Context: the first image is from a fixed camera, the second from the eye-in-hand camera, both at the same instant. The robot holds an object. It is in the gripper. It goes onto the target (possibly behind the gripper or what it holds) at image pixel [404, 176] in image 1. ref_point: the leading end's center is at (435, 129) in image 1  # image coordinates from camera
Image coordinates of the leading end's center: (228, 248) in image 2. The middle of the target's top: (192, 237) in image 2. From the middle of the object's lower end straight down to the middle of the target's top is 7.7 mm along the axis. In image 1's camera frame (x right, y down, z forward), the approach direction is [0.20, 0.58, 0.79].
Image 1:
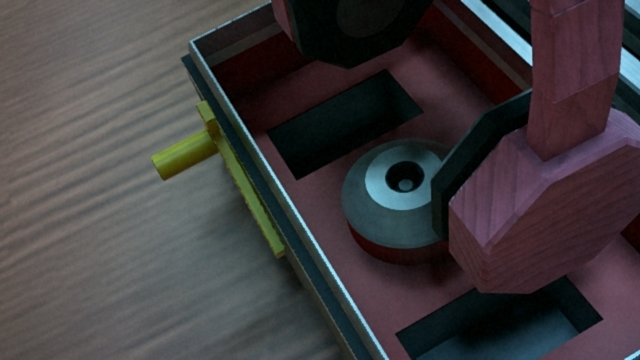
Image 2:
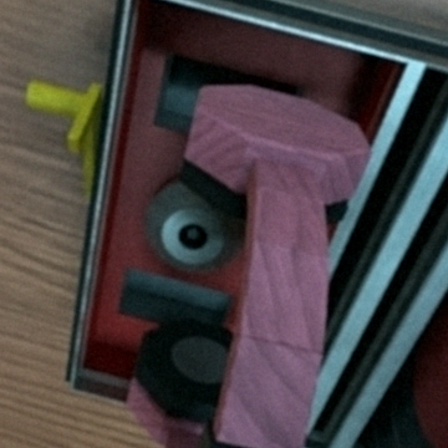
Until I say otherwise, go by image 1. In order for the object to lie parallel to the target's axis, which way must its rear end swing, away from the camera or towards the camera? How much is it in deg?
0°

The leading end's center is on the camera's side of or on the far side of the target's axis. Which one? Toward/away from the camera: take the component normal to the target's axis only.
Far side

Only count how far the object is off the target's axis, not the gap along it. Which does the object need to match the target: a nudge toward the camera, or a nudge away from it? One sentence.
It needs a nudge toward the camera.

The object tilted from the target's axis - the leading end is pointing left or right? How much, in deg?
Left, 3°

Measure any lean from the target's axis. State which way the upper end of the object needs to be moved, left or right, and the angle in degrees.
Left, 3 degrees
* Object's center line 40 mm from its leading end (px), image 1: (432, 16)
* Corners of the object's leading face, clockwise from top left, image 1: (314, 34), (373, 7), (599, 257), (523, 299)
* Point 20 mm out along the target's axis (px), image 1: (396, 130)
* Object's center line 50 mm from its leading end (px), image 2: (225, 344)
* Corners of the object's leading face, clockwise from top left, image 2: (242, 82), (314, 100), (218, 366), (167, 355)
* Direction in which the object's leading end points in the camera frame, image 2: [0.09, -0.56, 0.82]
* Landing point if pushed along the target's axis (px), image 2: (230, 238)
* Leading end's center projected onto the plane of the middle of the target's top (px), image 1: (437, 146)
